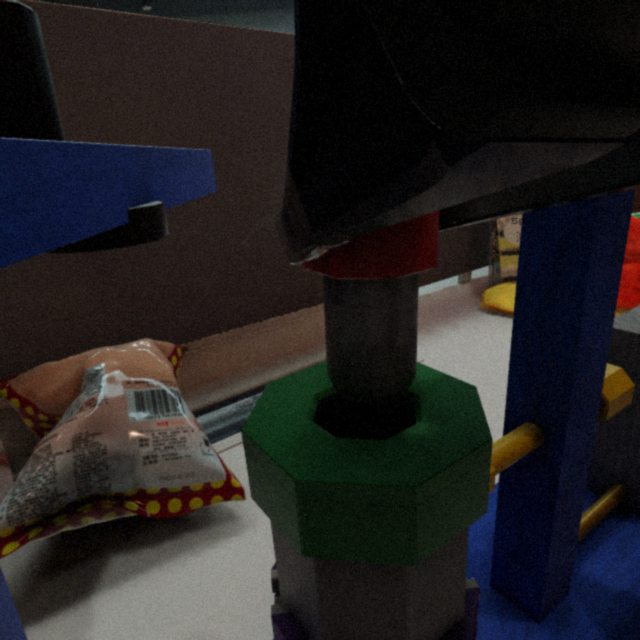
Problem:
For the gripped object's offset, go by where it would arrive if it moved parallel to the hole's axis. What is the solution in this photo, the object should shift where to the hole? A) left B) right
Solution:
A
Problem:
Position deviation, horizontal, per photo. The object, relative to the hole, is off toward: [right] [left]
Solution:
Right
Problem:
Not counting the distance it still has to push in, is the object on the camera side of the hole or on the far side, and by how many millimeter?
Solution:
On the far side, 8.0 mm.
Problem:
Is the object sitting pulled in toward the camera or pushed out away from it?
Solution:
Pushed out away from the camera, 8.0 mm.
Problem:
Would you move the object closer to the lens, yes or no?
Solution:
Yes
